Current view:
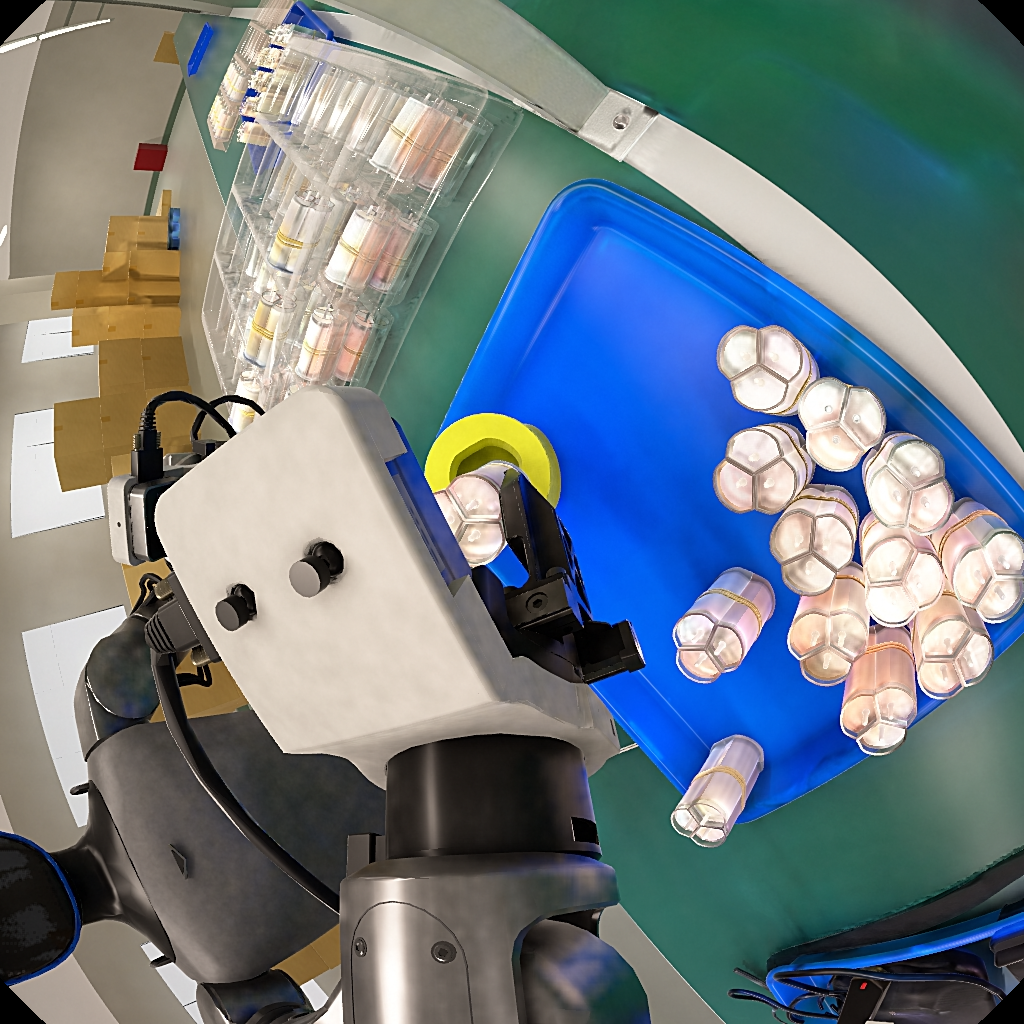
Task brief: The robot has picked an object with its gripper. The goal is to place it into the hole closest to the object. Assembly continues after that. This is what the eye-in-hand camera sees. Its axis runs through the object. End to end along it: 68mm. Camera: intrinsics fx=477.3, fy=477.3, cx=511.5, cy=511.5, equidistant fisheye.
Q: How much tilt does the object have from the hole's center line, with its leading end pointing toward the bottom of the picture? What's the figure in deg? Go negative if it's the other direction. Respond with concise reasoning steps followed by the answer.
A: Leading end at (496, 499)
50 mm back along its center line: (472, 515)
If it were straight, that would be at (495, 499)
The difference has a component of 15.8 px toward the bottom of the picture
At about 2.56 px/mm, that's 15.8 / 2.56 = 6.2 mm
Its tail end leans asin(6.2 / 50) = 7° that way, so its leading end points toward the top of the picture
=> -7
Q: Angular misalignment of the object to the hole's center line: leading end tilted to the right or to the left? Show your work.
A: Leading end at (496, 499)
50 mm back along its center line: (472, 515)
If it were straight, that would be at (495, 499)
The difference has a component of 22.7 px to the left
At about 2.55 px/mm, that's 22.7 / 2.55 = 8.9 mm
Its tail end leans asin(8.9 / 50) = 10° that way, so its leading end points to the right
=> right
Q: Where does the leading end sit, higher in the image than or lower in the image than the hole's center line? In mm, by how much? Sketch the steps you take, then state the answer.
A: Leading end at (496, 499), hole at (487, 475)
Gap along the axis ≈ 8.5 mm
Pushed straight in, it lands at (496, 499)
Its miss has a component of 23.3 px toward the bottom of the picture
Scale that way ≈ 1.95 px/mm
Offset = 23.3 / 1.95 = 11.9 mm
=> 11.9 mm lower
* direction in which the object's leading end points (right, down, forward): [0.16, -0.15, 0.98]
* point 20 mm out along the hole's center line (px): (486, 473)
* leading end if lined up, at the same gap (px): (487, 475)
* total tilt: 12 degrees
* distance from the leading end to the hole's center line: 12.8 mm
